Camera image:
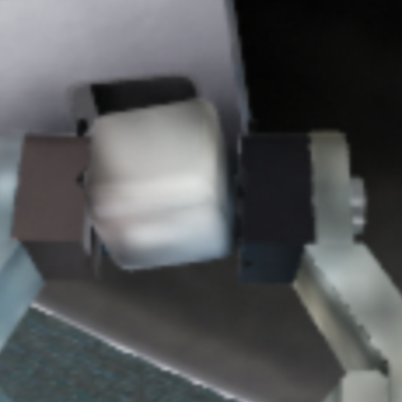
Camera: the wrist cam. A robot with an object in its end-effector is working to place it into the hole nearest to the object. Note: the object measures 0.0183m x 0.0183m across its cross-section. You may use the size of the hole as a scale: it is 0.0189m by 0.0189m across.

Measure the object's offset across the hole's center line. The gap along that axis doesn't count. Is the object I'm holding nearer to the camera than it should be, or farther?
It's nearer than it should be.

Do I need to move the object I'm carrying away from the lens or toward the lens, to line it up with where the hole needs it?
I need to move it away from the lens.

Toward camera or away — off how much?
2.2 mm toward the camera.

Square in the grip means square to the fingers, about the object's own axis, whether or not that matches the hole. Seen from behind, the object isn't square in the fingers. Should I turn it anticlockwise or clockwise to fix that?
clockwise

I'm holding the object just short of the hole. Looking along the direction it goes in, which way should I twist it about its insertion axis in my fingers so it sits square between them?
Clockwise

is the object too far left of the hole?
no

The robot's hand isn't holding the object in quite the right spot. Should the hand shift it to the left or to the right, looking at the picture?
It should shift it to the left.

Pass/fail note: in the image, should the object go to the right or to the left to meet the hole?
To the left

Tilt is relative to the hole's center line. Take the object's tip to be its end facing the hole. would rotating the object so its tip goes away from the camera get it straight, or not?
yes

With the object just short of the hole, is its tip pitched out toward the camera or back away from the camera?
Out toward the camera

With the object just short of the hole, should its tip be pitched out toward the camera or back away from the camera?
Back away from the camera

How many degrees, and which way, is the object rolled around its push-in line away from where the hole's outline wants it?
6° counterclockwise.

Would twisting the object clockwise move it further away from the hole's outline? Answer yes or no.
No
